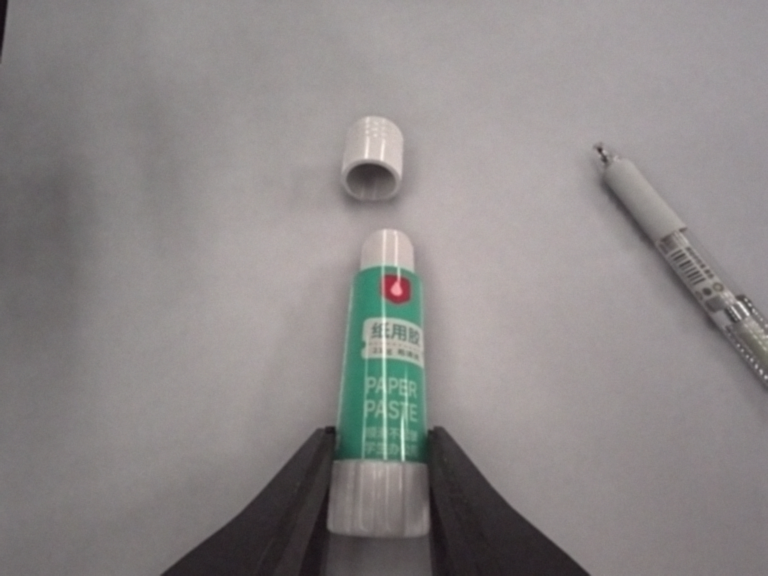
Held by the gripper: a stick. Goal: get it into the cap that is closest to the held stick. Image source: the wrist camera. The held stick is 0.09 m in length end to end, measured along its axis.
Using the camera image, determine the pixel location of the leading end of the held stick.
(388, 244)
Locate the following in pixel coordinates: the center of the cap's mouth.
(371, 182)
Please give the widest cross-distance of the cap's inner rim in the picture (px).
50
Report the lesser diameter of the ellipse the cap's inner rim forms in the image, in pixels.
36
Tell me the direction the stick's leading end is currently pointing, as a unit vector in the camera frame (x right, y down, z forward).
[0.03, -0.85, 0.53]
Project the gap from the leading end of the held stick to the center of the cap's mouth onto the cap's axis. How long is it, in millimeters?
29.1 mm
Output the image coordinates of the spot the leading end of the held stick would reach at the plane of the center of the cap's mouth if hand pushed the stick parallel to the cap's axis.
(391, 187)
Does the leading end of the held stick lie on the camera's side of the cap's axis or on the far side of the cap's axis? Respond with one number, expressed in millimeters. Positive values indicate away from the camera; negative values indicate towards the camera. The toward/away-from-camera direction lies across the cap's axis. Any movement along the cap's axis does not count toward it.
+1.7
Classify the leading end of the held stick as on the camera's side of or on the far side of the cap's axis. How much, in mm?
1.7 mm to the far side
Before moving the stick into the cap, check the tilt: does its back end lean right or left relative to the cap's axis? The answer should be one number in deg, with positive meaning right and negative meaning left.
+1
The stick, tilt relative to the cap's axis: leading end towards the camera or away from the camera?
away
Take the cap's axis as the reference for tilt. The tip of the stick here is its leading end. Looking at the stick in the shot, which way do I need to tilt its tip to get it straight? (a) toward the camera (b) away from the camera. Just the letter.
a
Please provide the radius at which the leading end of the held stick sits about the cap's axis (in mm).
8.9
